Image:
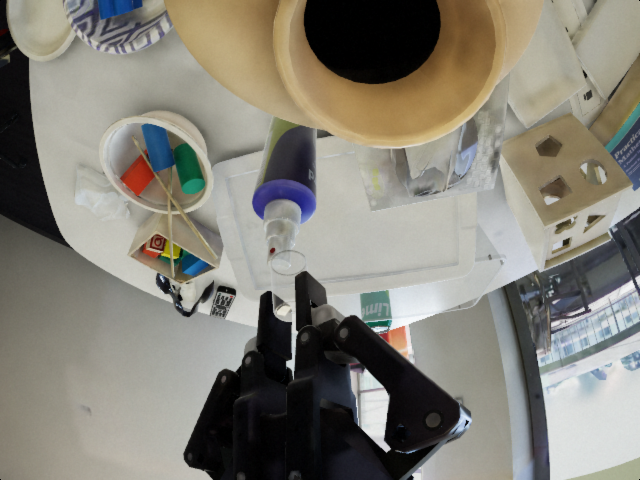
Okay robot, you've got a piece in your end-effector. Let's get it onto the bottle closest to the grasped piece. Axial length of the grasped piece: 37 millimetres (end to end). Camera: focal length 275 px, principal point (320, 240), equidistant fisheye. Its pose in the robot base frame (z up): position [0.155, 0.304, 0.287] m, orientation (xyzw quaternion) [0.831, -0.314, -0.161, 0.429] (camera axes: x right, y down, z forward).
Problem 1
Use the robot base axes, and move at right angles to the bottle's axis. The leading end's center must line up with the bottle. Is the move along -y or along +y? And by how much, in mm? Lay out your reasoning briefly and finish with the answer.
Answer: Move right ≈ -6.4 mm, along [0.64, -0.77, 0.00]
Move to the far side ≈ 11.3 mm, along [-0.77, -0.64, 0.00]
y: -6.4 × -0.77 + 11.3 × -0.64 = -2.3 mm
Final answer: -y, 2.3 mm
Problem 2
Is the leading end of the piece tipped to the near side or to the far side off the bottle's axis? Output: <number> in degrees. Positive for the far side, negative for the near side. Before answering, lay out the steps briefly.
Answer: Leading end at (288, 263)
30 mm back along its center line: (292, 302)
If it were straight, that would be at (285, 308)
The difference has a component of 4.6 px to the near side
At about 0.65 px/mm, that's 4.6 / 0.65 = 7.1 mm
Its back end leans asin(7.1 / 30) = 14° that way, so its leading end points to the far side
Final answer: 14
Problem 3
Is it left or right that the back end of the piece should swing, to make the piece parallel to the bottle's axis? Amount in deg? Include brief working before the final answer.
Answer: Leading end at (288, 263)
30 mm back along its center line: (292, 302)
If it were straight, that would be at (285, 308)
The difference has a component of 5.6 px right
At about 1.78 px/mm, that's 5.6 / 1.78 = 3.1 mm
Its back end leans asin(3.1 / 30) = 6° that way, so its leading end points left
Final answer: left, 6°
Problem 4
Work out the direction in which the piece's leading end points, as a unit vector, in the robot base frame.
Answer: [-0.25, -0.07, -0.97]
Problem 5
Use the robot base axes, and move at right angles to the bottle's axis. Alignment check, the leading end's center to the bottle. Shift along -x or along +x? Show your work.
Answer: Move right ≈ -6.4 mm, along [0.64, -0.77, 0.00]
Move to the far side ≈ 11.3 mm, along [-0.77, -0.64, 0.00]
x: -6.4 × 0.64 + 11.3 × -0.77 = -12.8 mm
Final answer: -x
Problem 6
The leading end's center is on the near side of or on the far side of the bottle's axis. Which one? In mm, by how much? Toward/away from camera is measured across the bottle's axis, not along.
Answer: near side, 11.3 mm
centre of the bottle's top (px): (278, 265)
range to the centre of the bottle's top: 18.5 cm
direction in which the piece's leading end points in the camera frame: [-0.14, -0.66, 0.74]
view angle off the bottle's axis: 60°
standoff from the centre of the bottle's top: 4.5 mm
